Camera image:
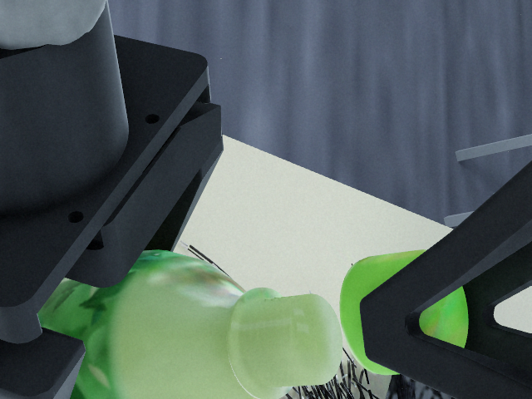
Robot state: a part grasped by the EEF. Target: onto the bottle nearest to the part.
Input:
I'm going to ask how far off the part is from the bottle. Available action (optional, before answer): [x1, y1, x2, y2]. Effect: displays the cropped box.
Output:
[210, 119, 490, 399]
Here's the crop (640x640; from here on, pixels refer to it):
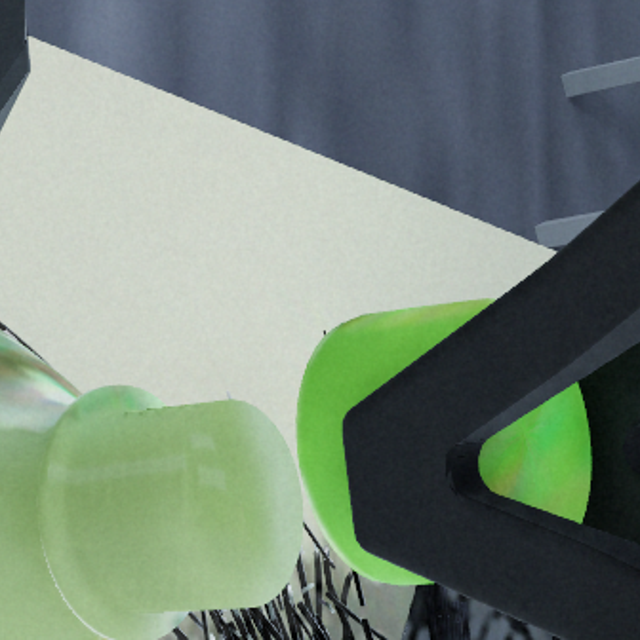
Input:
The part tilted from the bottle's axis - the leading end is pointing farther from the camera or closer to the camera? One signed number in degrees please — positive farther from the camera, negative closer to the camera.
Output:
1.2
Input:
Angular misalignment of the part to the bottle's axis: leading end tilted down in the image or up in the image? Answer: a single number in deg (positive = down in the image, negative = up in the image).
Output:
1.0
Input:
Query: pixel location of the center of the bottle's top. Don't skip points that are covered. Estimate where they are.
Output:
[242, 502]
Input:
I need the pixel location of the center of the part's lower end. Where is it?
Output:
[377, 449]
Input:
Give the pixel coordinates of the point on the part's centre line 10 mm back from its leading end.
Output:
[452, 439]
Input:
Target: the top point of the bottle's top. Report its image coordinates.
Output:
[230, 397]
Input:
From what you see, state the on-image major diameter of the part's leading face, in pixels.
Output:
271
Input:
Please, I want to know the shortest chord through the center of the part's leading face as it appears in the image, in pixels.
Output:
157
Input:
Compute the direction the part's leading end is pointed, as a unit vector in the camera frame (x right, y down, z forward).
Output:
[-0.74, 0.19, 0.64]
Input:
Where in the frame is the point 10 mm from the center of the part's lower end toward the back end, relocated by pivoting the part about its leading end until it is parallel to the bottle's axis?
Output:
[453, 440]
